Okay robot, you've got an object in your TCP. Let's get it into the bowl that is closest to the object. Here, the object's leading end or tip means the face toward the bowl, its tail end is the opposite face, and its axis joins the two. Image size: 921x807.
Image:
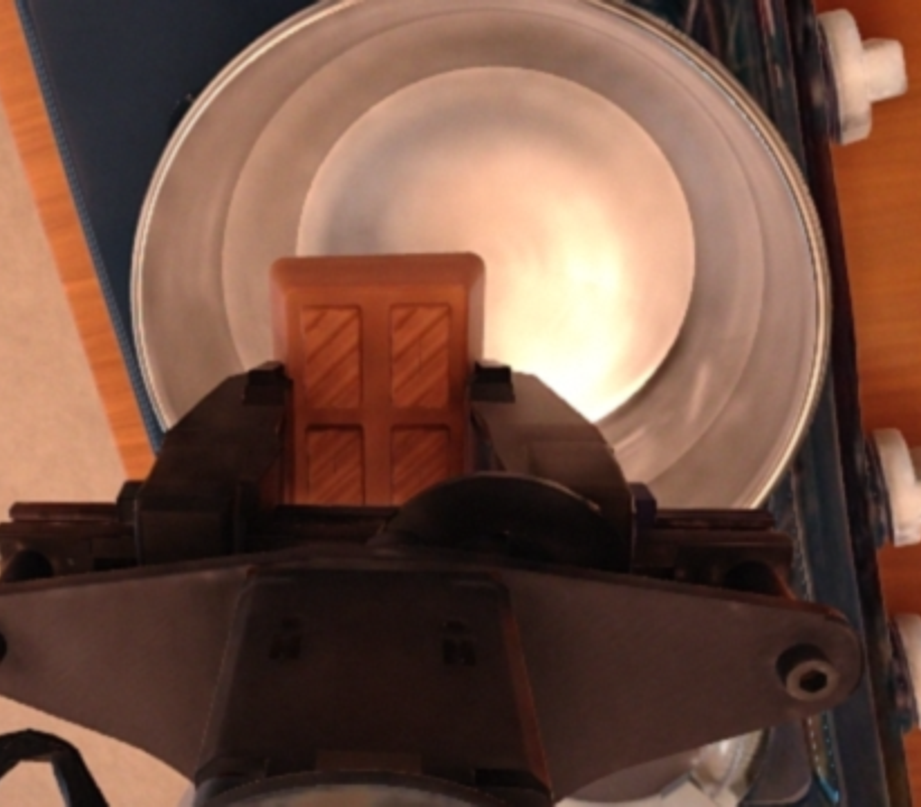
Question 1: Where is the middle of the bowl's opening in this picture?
x=440, y=337
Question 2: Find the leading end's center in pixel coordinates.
x=377, y=441
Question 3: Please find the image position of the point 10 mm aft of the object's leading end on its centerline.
x=377, y=468
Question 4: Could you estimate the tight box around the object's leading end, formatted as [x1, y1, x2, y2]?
[268, 250, 485, 606]
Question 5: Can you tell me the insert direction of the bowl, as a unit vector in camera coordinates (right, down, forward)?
[0.36, -0.35, 0.87]
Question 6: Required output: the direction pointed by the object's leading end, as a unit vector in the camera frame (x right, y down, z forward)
[0.13, -0.40, 0.90]
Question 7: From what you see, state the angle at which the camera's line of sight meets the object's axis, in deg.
25.9
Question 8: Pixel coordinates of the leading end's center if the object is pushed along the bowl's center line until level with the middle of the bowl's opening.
x=387, y=426
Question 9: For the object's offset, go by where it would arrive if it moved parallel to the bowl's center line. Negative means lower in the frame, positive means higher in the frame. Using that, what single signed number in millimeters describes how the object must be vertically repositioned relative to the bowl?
+18.0 mm
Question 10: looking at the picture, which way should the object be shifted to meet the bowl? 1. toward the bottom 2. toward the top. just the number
2
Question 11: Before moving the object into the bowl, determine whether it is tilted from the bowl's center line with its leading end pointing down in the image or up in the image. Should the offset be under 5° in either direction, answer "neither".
neither
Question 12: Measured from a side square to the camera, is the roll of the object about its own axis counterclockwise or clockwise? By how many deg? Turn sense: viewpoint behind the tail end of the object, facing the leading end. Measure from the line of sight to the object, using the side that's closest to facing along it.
1.1° counterclockwise
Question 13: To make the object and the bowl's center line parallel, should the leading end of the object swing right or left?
Right
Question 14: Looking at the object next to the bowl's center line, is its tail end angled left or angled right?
Right
